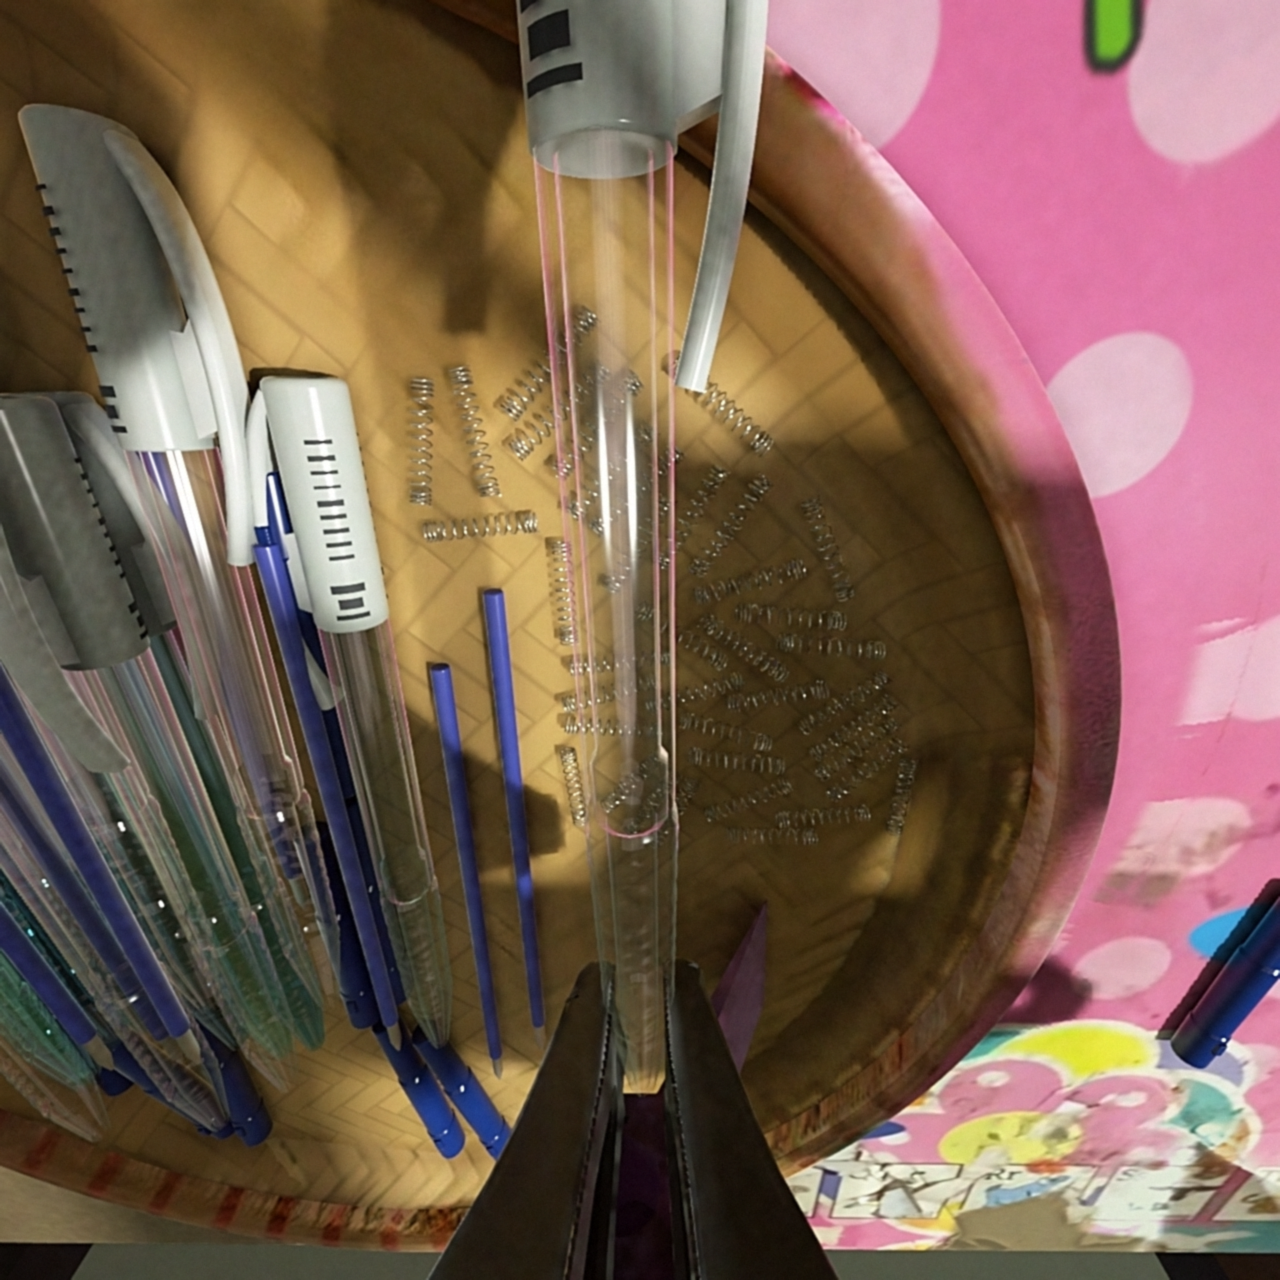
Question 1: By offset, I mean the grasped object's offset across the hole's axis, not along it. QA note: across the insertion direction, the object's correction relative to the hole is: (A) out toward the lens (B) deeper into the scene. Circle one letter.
A
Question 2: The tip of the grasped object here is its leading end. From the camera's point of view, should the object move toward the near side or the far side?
Toward the near side.
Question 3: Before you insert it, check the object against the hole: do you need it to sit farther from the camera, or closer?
Closer
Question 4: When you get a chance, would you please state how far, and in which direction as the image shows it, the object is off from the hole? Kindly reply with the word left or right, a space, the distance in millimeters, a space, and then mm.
right 5.0 mm
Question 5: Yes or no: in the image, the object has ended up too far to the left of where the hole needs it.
No
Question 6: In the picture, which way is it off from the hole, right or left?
right
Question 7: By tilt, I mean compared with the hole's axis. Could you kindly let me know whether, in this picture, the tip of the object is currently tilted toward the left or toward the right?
The tip is tilted toward the left.
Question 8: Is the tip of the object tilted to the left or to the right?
The tip is tilted to the left.
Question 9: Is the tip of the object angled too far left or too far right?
Too far left
